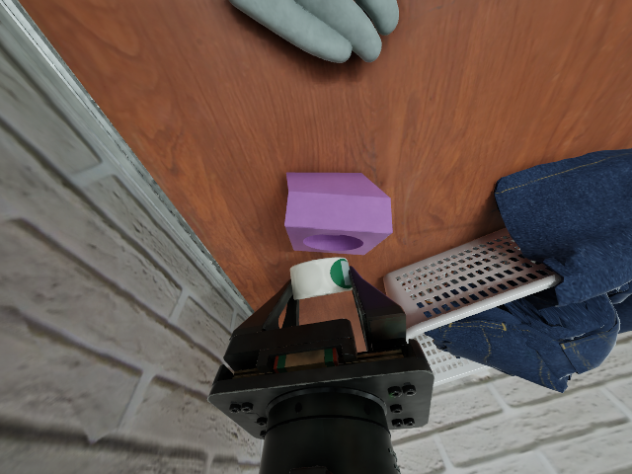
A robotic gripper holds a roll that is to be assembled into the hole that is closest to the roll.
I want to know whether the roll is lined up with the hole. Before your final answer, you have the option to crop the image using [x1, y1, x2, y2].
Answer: [240, 210, 370, 340]
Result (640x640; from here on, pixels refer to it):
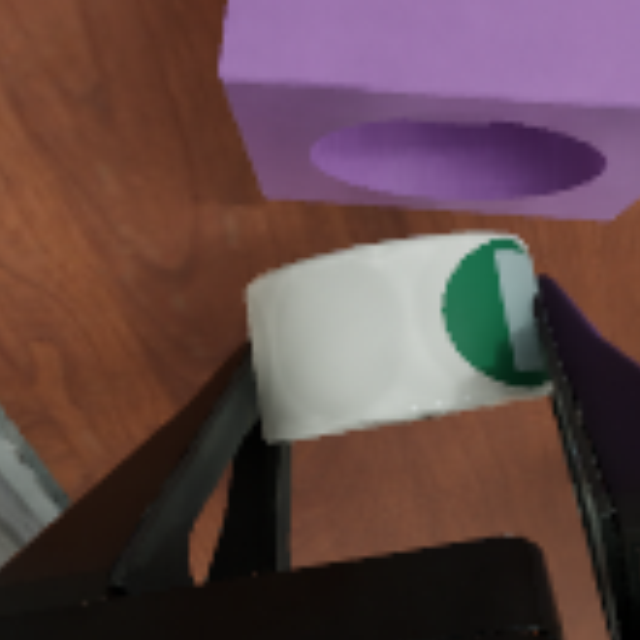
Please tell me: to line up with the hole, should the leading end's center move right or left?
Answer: right
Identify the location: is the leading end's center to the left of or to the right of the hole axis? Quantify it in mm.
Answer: left, 12.3 mm
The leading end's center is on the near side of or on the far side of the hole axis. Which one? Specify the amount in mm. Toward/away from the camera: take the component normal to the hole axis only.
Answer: Can't tell exactly from this view: probably between 4.0 mm to the far side and 18.0 mm to the far side. A closer look or another angle would help.
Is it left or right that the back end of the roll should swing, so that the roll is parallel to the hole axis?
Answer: left
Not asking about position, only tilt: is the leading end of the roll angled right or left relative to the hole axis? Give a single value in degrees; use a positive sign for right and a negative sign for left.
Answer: -13
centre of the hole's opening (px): [455, 164]
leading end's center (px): [385, 265]
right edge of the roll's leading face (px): [524, 241]
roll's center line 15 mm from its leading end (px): [398, 345]
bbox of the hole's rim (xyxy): [309, 117, 606, 199]
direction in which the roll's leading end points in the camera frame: [-0.16, -0.94, 0.29]
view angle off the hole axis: 74 degrees
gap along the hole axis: 18.5 mm
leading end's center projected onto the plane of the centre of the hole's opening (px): [390, 171]
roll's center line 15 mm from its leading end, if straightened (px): [380, 346]
